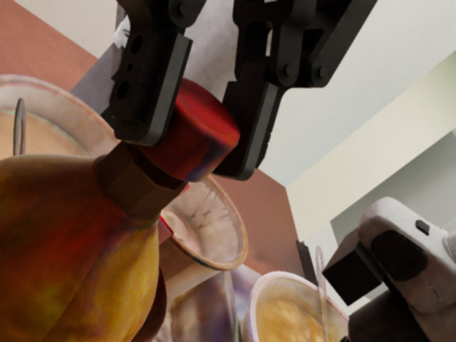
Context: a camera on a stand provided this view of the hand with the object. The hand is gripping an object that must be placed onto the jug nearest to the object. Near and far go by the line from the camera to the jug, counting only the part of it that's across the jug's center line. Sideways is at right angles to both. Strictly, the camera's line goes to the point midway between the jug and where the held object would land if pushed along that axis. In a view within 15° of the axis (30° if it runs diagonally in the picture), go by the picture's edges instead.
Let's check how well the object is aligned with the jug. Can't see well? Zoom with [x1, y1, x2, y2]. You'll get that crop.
[110, 60, 270, 220]
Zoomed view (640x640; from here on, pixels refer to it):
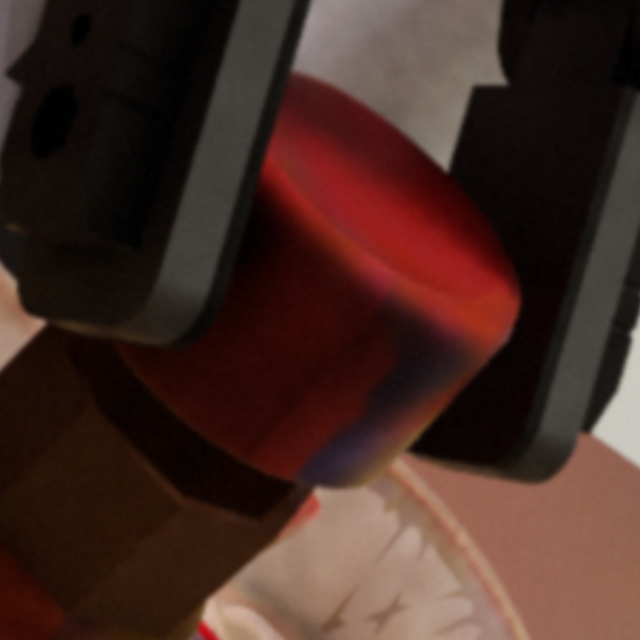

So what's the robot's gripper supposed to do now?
Swing the object's tail end 6° down in the image, pivoting on its leading end. Move the object 5.4 mm towards the camera. Then push it straight on.

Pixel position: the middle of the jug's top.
(190, 402)

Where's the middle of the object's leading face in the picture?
(235, 353)

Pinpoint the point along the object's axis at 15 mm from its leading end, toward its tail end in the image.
(330, 240)

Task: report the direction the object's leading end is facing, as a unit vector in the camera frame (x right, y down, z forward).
[-0.62, 0.67, 0.42]

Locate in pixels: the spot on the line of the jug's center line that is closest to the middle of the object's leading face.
(218, 375)

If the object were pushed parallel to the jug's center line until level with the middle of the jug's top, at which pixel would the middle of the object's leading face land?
(207, 380)

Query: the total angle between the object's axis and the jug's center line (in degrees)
6
